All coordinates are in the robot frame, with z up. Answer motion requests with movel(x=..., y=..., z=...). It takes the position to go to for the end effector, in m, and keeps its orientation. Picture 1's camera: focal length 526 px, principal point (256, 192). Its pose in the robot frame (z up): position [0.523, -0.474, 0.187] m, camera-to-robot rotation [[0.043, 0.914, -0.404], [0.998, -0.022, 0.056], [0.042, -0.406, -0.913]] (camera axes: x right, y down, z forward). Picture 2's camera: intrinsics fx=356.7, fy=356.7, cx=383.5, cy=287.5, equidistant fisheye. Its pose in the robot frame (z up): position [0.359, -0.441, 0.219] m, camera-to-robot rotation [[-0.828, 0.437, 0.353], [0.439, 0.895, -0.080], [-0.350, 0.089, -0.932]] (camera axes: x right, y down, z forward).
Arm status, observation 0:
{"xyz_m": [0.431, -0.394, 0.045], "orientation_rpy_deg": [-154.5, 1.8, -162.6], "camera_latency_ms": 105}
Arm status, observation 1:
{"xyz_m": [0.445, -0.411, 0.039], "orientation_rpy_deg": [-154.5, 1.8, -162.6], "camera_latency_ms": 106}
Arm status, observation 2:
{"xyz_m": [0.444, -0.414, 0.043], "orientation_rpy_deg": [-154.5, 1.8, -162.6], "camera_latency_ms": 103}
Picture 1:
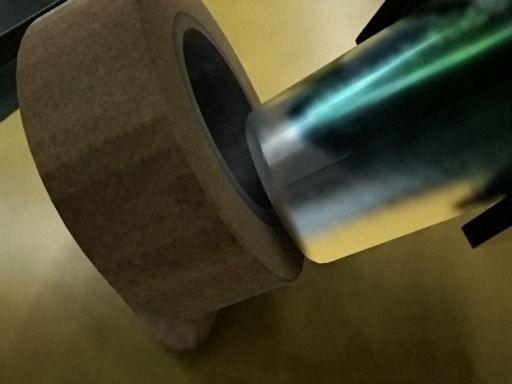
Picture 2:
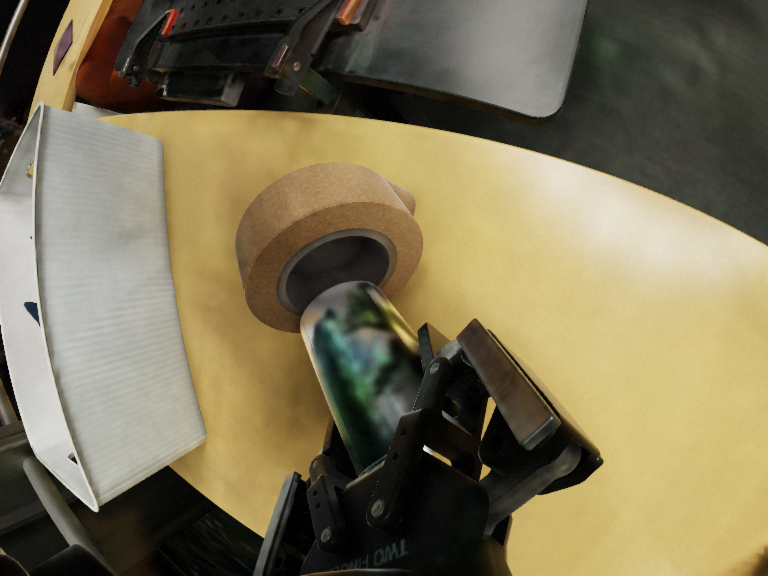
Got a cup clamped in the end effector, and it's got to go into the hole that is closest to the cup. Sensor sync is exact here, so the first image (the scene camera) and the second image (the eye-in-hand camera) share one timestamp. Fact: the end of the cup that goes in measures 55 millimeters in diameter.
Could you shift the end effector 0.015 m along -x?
movel(x=0.429, y=-0.414, z=0.043)
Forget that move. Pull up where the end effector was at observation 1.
[0.445, -0.411, 0.039]
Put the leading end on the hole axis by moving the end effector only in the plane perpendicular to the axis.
movel(x=0.428, y=-0.426, z=0.059)
